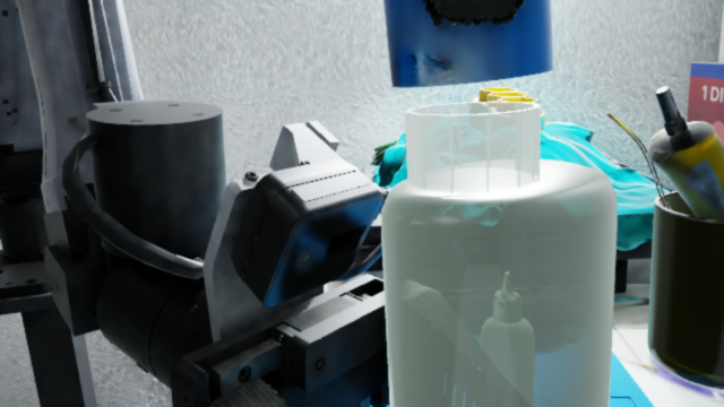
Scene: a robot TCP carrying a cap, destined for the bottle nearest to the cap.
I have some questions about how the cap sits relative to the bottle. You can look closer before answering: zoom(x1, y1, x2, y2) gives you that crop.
zoom(370, 0, 660, 290)
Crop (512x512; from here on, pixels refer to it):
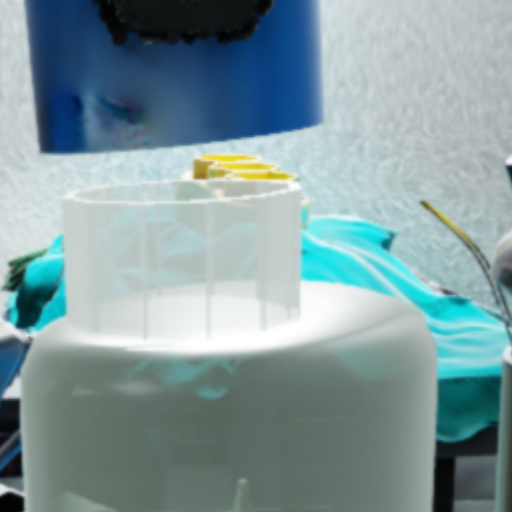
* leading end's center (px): [178, 136]
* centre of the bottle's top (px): [179, 189]
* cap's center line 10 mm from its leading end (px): [173, 60]
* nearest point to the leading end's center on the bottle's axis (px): [179, 136]
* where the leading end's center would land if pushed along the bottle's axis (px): [179, 189]
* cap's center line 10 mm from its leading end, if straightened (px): [177, 60]
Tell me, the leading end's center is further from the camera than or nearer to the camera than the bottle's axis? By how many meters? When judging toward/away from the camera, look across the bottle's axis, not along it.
Unclear from this view: somewhere between 0.0050 m nearer and 0.0070 m further. I'd look again from closer, or from another side.
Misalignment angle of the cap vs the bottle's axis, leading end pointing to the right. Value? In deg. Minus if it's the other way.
3.3
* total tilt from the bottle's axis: 3.4°
